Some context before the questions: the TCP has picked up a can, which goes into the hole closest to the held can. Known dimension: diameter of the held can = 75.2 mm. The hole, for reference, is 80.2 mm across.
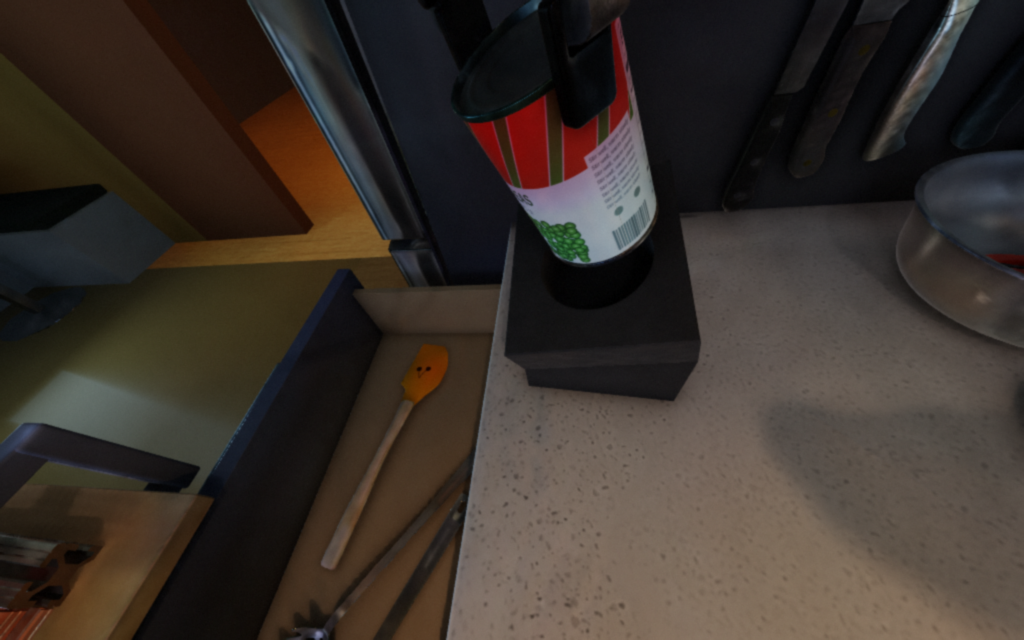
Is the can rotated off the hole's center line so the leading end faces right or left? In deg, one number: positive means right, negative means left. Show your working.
Leading end at [598, 220]
50 mm back along its center line: [573, 163]
If it were straight, that would be at [579, 162]
The difference has a component of 5.8 px left
At about 1.91 px/mm, that's 5.8 / 1.91 = 3.0 mm
Its rear end leans asin(3.0 / 50) = 3° that way, so its leading end points right
So: 3
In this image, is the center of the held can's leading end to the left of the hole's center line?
No
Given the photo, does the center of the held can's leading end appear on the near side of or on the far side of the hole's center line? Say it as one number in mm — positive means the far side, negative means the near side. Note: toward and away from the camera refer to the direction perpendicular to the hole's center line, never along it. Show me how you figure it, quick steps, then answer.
Leading end at [598, 220], hole at [593, 258]
Gap along the axis ≈ 17.5 mm
Pushed straight in, it lands at [603, 235]
Its miss has a component of 17.6 px to the far side
Scale that way ≈ 1.1 px/mm
Offset = 17.6 / 1.1 = 16.0 mm
So: 16.0
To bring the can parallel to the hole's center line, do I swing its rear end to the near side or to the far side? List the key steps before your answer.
Leading end at [598, 220]
50 mm back along its center line: [573, 163]
If it were straight, that would be at [579, 162]
The difference has a component of 1.8 px to the far side
At about 1.18 px/mm, that's 1.8 / 1.18 = 1.5 mm
Its rear end leans asin(1.5 / 50) = 2° that way, so its leading end points to the near side
So: Near side
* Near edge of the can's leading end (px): [614, 261]
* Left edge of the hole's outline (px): [541, 279]
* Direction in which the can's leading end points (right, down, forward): [0.49, 0.40, 0.78]
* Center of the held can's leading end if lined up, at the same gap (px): [587, 244]
